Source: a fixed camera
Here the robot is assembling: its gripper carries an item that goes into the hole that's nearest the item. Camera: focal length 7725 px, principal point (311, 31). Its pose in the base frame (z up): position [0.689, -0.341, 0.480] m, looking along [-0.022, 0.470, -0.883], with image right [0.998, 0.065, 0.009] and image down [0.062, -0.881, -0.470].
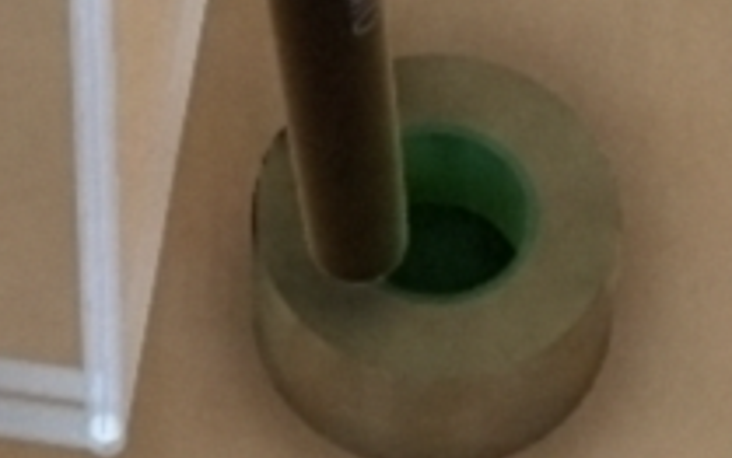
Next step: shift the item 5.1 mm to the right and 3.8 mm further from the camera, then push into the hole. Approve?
Not yet. Tilt the item's back end 4.7° to the right, pivoting on its leading end. Then make that move, and guide it straight in.
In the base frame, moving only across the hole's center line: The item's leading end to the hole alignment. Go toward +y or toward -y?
+y
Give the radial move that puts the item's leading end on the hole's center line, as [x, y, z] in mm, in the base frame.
[5.0, 4.0, 0.0]
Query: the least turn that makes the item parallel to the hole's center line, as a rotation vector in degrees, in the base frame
[1, 5, 0]
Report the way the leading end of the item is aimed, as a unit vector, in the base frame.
[0.08, -0.02, -1.00]
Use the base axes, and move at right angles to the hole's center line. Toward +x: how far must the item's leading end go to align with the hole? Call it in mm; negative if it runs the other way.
5.0
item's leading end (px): (359, 250)
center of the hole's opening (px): (437, 213)
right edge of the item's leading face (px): (408, 250)
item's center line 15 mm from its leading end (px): (344, 143)
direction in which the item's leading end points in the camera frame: [0.07, 0.49, 0.87]
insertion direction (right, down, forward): [-0.01, 0.47, 0.88]
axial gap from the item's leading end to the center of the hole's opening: 1.7 mm
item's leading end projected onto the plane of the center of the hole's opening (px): (359, 261)
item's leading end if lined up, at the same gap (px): (437, 202)
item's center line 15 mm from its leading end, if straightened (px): (362, 148)
